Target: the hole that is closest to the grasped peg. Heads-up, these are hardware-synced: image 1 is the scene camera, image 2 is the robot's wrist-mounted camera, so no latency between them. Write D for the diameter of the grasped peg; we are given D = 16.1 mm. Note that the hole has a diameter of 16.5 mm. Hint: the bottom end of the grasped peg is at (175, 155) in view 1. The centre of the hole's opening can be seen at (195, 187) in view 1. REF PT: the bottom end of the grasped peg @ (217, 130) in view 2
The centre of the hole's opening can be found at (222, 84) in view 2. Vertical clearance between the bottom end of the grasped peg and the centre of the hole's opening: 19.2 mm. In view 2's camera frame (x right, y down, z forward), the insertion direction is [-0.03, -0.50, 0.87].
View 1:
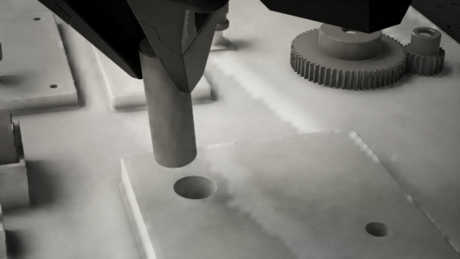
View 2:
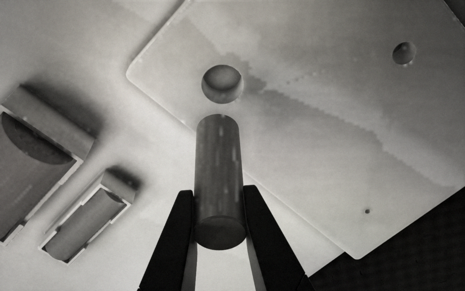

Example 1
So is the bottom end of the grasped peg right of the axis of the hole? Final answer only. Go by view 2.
No
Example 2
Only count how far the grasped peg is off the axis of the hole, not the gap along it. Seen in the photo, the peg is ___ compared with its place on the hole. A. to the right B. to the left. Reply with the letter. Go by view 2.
B
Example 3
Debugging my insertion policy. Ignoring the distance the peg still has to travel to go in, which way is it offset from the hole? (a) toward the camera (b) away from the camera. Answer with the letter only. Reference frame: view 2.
b
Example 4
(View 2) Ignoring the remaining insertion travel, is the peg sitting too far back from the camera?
Yes.
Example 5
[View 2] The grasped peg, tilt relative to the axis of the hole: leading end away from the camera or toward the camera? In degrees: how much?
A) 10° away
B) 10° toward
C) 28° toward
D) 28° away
B
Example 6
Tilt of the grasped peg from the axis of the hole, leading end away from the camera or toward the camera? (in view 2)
Toward
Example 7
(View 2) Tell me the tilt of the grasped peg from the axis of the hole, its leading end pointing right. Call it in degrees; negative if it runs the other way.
-1
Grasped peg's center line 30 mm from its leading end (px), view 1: (167, 89)
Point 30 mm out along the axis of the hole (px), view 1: (195, 119)
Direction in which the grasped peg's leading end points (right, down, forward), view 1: [0.06, 0.79, 0.62]
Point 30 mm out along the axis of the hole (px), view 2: (223, 117)
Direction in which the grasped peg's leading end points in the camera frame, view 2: [-0.04, -0.65, 0.76]
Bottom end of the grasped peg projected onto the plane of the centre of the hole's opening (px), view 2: (217, 108)
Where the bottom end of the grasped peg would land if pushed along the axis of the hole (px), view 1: (175, 197)
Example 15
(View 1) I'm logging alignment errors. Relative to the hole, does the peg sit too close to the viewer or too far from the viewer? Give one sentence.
It sits too close to the viewer.
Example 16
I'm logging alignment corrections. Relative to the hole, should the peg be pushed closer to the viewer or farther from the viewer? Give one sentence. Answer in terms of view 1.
It should be pushed farther from the viewer.
